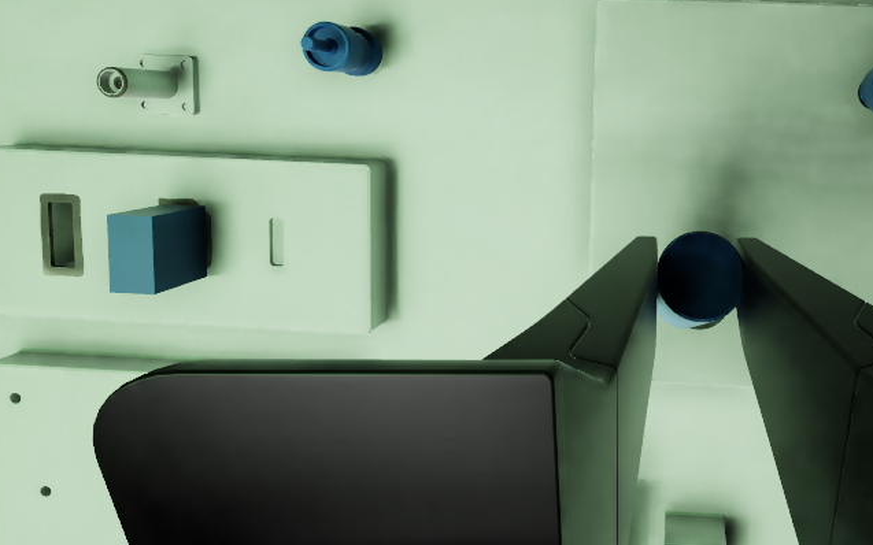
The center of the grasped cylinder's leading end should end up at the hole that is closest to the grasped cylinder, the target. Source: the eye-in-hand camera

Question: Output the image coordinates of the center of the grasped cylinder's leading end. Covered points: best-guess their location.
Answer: [683, 296]
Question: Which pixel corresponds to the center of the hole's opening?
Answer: [699, 299]
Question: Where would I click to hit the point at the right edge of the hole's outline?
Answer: [730, 297]
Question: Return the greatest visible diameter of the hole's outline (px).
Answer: 61
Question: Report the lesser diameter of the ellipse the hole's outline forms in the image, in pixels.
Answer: 59
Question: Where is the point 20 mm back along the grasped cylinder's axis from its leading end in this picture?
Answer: [689, 289]
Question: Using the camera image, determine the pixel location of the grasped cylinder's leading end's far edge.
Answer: [686, 328]
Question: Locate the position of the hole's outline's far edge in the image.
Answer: [701, 329]
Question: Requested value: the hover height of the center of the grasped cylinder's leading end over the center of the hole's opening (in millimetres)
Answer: 5
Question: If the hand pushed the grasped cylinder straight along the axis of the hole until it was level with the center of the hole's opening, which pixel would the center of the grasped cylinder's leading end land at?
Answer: [683, 290]
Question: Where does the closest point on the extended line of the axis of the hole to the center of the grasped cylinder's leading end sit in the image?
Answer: [700, 306]
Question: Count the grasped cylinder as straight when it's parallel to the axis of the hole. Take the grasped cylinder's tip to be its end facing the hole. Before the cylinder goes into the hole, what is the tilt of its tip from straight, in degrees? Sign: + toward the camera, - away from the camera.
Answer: -24°
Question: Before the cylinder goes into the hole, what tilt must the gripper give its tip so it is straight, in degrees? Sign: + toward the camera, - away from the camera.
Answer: +24°
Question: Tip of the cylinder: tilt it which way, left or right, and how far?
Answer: 5° to the right
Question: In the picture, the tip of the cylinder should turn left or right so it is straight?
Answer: right
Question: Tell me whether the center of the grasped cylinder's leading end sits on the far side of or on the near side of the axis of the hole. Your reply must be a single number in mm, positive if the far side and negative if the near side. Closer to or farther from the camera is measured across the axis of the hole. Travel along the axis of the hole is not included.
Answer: -3
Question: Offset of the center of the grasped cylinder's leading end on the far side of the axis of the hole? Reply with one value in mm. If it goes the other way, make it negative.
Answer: -3
